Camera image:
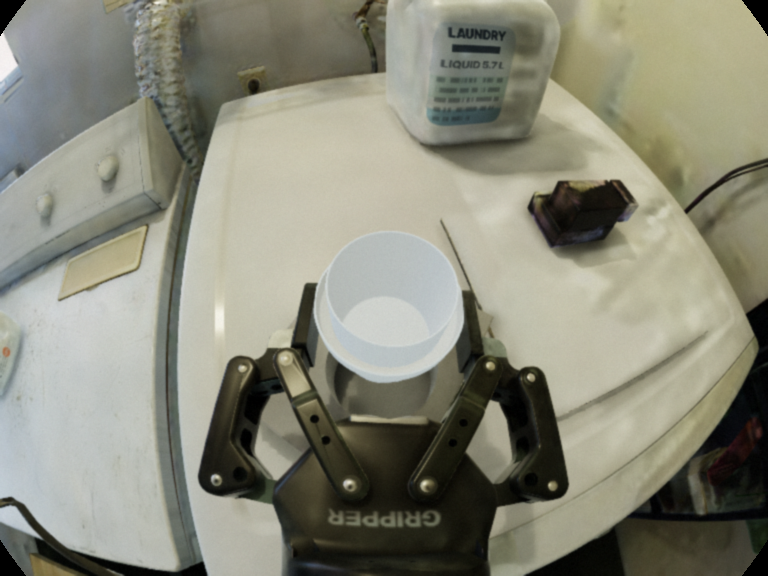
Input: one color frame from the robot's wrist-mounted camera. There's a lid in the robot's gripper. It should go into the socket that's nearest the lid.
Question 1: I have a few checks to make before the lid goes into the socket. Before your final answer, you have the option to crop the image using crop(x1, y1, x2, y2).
crop(210, 190, 500, 480)
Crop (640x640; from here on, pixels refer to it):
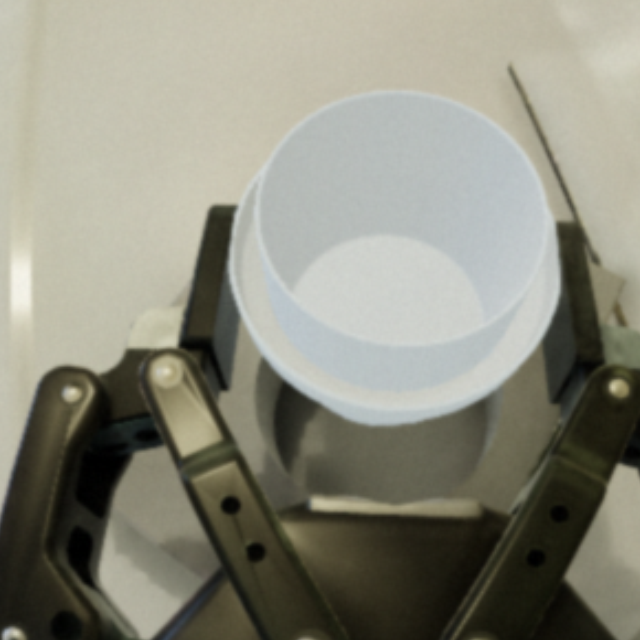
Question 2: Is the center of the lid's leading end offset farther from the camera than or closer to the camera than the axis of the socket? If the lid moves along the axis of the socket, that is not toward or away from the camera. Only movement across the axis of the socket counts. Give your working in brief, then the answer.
Lower end at (385, 324), socket at (378, 390)
Gap along the axis ≈ 3.1 mm
Pushed straight in, it lands at (385, 328)
Its miss has a component of 61.4 px farther from the camera
Scale that way ≈ 3.43 px/mm
Offset = 61.4 / 3.43 = 17.9 mm
=> farther
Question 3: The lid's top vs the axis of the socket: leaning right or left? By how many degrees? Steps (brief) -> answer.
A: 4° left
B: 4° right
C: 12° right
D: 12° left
Lower end at (385, 324)
50 mm back along its center line: (398, 240)
If it were straight, that would be at (382, 237)
The difference has a component of 15.8 px right
At about 4.73 px/mm, that's 15.8 / 4.73 = 3.3 mm
Its top leans asin(3.3 / 50) = 4° that way, so its lower end points left
=> B
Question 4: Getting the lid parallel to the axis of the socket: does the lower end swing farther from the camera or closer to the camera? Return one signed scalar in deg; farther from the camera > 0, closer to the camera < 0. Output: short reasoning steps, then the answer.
If it were straight, the lid would be seen about 22° from end-on
It's seen about 21° from end-on
Its top leans 22 - 21 = 1° closer to the camera, so its lower end points farther from the camera
=> -1
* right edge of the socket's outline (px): (501, 383)
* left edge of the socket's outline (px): (254, 394)
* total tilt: 4°
